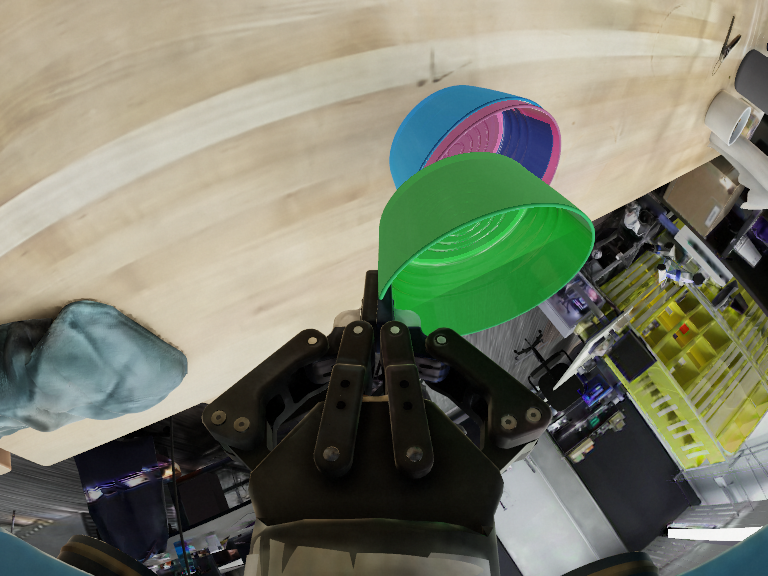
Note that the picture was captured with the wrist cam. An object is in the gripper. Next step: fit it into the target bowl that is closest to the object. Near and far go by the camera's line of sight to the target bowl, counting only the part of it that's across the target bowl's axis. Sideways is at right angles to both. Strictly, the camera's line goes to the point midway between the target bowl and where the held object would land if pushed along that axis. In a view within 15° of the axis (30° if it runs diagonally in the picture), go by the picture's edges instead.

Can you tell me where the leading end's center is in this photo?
(458, 213)
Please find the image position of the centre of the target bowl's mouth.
(495, 188)
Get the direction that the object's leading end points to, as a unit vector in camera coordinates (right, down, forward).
[-0.24, -0.83, 0.50]
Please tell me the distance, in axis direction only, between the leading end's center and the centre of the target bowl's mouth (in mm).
11.9 mm
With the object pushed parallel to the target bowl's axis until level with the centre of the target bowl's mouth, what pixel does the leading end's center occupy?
(446, 200)
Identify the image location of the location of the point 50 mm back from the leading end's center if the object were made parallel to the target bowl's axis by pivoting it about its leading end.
(513, 274)
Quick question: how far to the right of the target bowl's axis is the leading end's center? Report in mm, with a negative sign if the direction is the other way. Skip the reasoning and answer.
-26.7
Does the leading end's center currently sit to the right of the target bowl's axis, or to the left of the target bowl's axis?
left
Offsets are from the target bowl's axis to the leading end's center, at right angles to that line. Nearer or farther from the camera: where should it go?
farther
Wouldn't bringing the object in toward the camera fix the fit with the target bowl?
No
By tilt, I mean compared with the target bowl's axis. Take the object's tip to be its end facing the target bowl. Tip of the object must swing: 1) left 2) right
1
